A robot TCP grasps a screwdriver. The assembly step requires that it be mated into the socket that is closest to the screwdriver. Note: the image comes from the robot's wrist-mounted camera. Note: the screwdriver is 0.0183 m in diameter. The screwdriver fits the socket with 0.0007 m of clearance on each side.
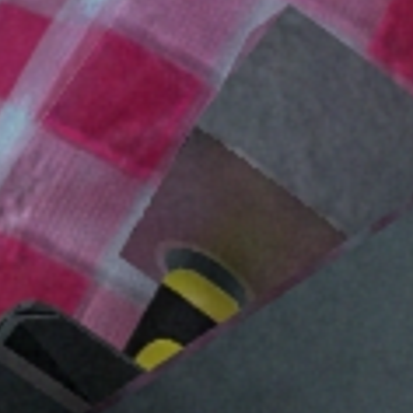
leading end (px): [215, 286]
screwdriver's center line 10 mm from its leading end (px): [185, 327]
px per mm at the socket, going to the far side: 2.1
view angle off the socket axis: 65 deg
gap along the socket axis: 3 mm
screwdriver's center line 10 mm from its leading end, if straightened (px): [188, 325]
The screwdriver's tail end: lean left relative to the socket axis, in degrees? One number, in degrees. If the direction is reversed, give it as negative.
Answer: 2
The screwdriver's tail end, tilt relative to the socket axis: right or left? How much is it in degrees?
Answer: 2 deg left
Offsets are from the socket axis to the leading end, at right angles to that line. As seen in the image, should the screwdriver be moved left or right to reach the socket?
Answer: Left
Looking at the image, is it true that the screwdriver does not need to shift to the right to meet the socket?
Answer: Yes
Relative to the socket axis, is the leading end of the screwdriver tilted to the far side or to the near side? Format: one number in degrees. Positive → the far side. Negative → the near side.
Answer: -23
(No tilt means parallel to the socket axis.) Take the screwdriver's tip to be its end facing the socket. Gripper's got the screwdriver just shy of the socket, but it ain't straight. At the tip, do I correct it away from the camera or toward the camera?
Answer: Away
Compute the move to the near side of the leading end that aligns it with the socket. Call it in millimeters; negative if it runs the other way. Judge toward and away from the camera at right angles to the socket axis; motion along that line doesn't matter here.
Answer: -6
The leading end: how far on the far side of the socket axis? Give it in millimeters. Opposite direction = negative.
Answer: -6
